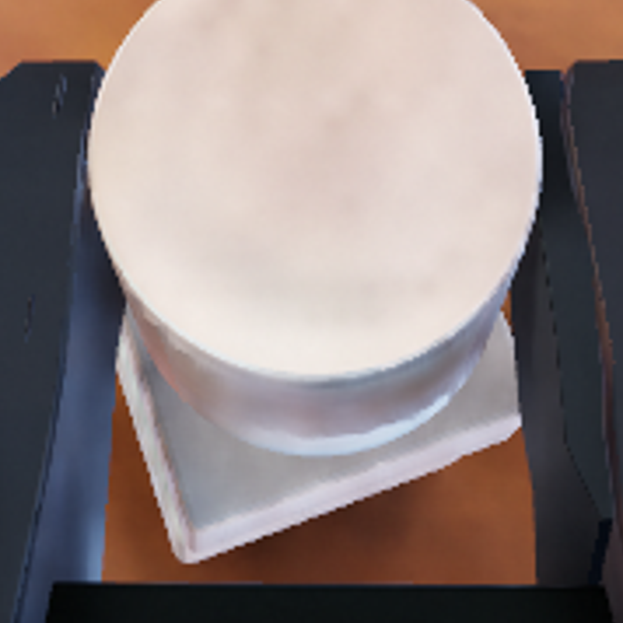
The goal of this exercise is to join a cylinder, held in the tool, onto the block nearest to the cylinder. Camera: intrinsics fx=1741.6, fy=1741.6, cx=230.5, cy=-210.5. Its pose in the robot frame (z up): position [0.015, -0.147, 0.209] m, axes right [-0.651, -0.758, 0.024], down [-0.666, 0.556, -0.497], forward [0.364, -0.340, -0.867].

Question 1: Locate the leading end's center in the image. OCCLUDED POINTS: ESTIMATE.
[313, 261]

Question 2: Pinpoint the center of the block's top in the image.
[308, 298]

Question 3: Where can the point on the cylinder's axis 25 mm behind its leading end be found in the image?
[313, 165]

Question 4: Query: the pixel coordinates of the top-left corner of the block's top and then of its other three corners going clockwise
[82, 196], [411, 86], [546, 406], [191, 540]

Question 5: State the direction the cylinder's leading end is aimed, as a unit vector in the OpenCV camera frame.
[0.04, 0.50, 0.87]

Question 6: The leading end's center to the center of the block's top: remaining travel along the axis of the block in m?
Unclear from nearly end-on: probably 0.007 to 0.024 m. A side view would settle it.

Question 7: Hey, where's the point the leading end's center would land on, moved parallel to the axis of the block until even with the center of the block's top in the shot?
[305, 295]

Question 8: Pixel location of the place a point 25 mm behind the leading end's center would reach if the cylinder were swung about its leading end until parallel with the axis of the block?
[337, 164]

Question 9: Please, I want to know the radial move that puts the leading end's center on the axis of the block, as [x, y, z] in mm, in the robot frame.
[-0.4, 0.0, 0.0]

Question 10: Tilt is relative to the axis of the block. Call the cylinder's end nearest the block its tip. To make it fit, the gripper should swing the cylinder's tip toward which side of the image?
Left

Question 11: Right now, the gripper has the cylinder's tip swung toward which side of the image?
Right

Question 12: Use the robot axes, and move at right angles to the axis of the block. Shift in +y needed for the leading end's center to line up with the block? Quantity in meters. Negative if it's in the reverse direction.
0.000

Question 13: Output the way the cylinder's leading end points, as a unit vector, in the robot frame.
[-0.04, -0.05, -1.00]
